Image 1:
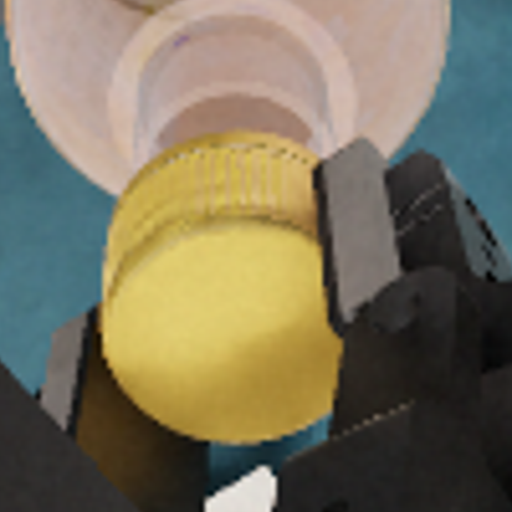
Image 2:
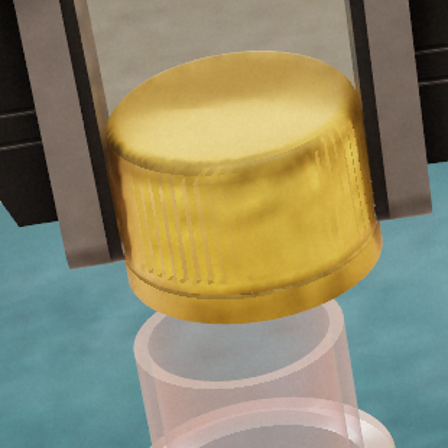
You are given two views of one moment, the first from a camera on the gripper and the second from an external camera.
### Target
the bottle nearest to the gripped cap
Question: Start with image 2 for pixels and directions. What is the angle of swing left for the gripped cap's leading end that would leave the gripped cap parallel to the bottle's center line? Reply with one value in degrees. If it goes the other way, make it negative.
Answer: 0
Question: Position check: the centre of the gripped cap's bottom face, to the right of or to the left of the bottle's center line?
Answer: right
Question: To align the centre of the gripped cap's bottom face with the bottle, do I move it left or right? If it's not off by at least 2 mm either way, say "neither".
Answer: left
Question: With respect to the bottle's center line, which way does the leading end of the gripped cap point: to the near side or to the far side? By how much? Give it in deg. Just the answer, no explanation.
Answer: far side, 1°
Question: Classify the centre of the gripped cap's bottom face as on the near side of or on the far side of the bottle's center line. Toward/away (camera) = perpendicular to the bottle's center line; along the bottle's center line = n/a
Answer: far side
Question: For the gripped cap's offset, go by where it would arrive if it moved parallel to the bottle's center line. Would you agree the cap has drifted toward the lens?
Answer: No
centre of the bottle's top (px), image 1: (235, 176)
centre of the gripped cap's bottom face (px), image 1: (236, 247)
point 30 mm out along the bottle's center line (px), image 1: (238, 308)
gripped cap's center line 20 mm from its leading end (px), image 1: (237, 336)
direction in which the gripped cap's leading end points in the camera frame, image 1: [0.03, -0.41, 0.91]
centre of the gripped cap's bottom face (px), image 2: (254, 255)
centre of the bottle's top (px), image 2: (238, 332)
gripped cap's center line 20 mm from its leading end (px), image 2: (230, 108)
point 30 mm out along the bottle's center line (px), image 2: (201, 107)
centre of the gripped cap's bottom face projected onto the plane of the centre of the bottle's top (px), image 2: (263, 308)
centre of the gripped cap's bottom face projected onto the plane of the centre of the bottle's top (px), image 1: (236, 217)
